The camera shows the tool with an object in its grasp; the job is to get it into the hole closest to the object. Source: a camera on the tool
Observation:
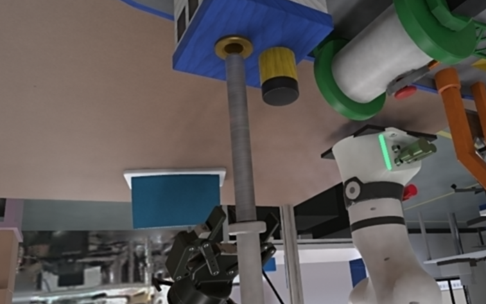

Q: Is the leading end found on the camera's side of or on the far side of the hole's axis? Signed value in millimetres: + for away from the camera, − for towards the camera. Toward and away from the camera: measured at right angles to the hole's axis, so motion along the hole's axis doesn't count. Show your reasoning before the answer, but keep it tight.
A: Leading end at (234,55), hole at (234,50)
Gap along the axis ≈ 4.5 mm
Pushed straight in, it lands at (233,46)
Its miss has a component of 4.3 px towards the camera
Scale that way ≈ 1.4 px/mm
Offset = 4.3 / 1.4 = 3.1 mm
Answer: -3.1
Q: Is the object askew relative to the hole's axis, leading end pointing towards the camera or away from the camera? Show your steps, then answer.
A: Leading end at (234,55)
50 mm back along its center line: (242,169)
If it were straight, that would be at (242,164)
The difference has a component of 5.5 px away from the camera
At about 0.84 px/mm, that's 5.5 / 0.84 = 6.5 mm
Its rear end leans asin(6.5 / 50) = 7° that way, so its leading end points towards the camera
Answer: towards
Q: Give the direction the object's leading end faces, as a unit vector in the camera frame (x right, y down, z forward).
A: [-0.09, -0.98, 0.18]
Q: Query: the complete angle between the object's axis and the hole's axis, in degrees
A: 8°
